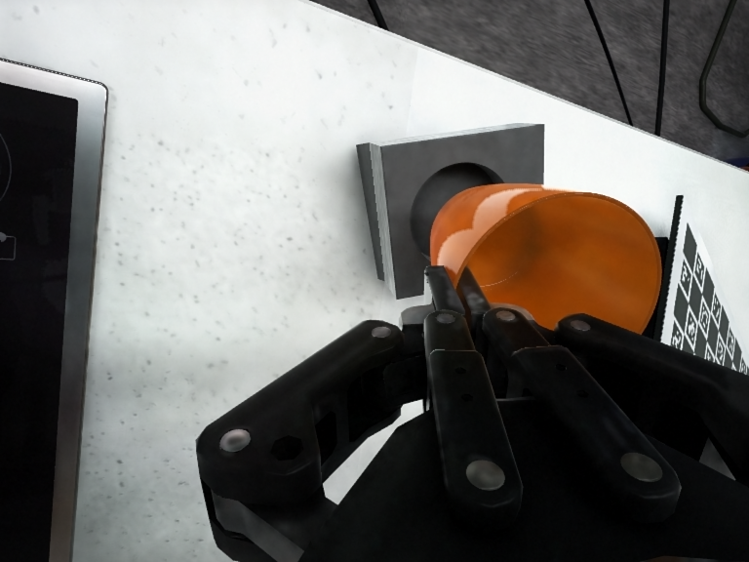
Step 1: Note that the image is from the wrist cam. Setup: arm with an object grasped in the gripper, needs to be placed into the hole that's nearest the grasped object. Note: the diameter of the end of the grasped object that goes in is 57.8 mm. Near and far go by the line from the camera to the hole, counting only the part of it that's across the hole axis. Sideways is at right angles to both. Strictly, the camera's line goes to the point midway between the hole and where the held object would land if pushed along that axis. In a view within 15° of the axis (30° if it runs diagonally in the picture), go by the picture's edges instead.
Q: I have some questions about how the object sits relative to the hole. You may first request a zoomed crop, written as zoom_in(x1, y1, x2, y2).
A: zoom_in(310, 70, 610, 370)
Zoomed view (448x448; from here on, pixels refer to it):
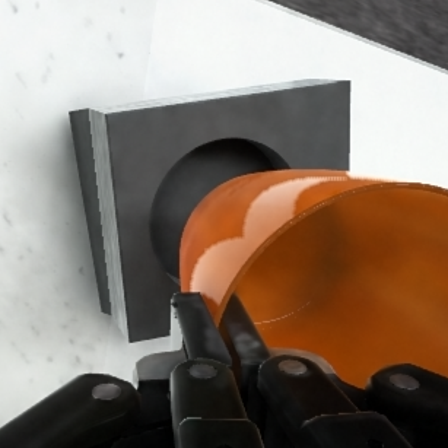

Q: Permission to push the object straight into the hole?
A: No. Swing the object's tail end 4.4° up in the image, pivoting on its leading end. Shift the object 3.5 mm up in the image. Then push it straight in.
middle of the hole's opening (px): x=227, y=220
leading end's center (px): x=250, y=245
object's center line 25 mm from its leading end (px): x=279, y=271
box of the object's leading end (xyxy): [178, 172, 320, 313]
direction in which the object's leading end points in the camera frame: [-0.15, -0.39, 0.91]
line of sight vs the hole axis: 24.3°
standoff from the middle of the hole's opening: 26.6 mm
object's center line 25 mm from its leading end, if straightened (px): x=283, y=265
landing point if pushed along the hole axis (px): x=222, y=228
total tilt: 4.4°
